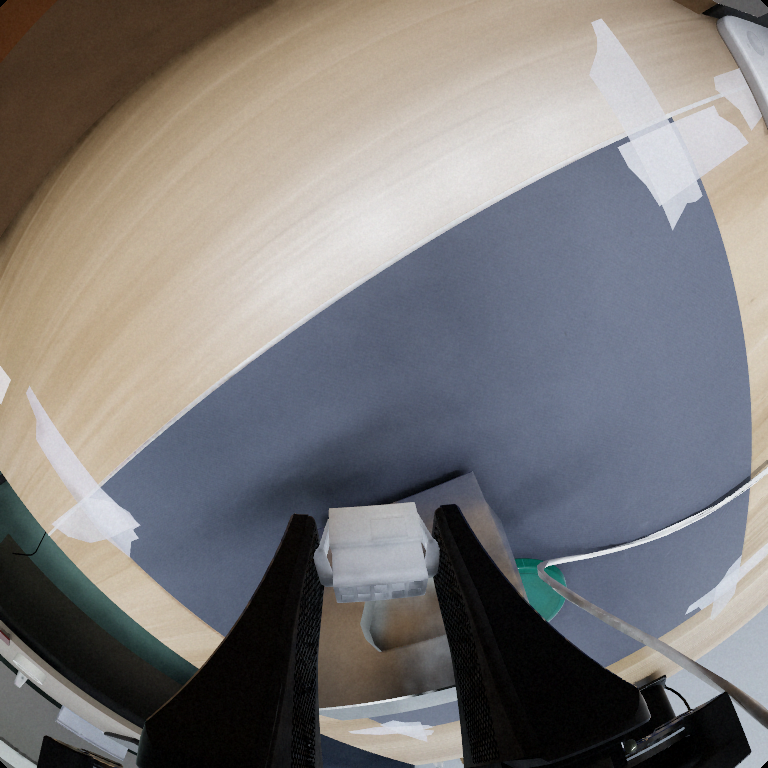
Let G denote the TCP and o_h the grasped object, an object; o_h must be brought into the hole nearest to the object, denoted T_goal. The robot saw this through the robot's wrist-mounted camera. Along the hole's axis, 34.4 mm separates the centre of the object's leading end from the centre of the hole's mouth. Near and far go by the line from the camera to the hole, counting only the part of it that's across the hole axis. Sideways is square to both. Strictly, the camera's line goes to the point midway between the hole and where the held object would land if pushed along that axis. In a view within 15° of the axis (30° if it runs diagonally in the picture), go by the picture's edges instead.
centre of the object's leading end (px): [376, 563]
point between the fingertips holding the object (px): [375, 531]
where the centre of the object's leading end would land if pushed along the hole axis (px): [419, 607]
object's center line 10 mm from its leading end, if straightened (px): [360, 546]
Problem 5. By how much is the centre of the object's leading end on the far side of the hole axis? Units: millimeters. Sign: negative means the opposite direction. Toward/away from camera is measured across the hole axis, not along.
-3.3
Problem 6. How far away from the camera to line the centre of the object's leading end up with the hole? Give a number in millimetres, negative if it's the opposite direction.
3.3
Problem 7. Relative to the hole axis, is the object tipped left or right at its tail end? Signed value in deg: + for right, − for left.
19
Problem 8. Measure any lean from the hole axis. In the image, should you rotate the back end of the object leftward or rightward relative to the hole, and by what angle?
Leftward, 19°
